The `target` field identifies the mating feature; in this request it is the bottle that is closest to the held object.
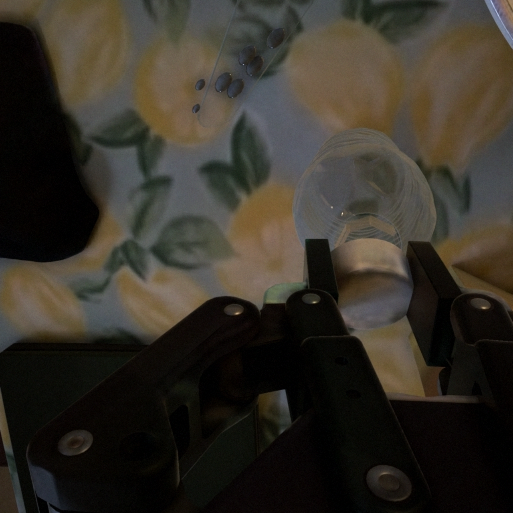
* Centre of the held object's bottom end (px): (364, 269)
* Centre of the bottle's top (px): (368, 254)
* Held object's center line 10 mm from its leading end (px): (367, 291)
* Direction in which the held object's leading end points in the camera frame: [0.05, -0.68, 0.74]
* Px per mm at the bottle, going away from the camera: 2.8
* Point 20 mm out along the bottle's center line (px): (371, 272)
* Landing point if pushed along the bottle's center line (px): (363, 260)
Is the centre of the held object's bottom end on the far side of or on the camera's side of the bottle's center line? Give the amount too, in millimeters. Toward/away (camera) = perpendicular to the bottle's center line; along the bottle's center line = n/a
1.7 mm to the far side
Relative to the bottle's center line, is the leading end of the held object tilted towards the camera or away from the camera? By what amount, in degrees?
27 deg towards
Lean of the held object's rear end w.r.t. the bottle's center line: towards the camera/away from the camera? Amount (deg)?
27 deg away
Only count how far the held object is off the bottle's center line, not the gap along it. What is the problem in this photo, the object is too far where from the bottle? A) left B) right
A
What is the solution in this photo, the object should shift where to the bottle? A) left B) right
B
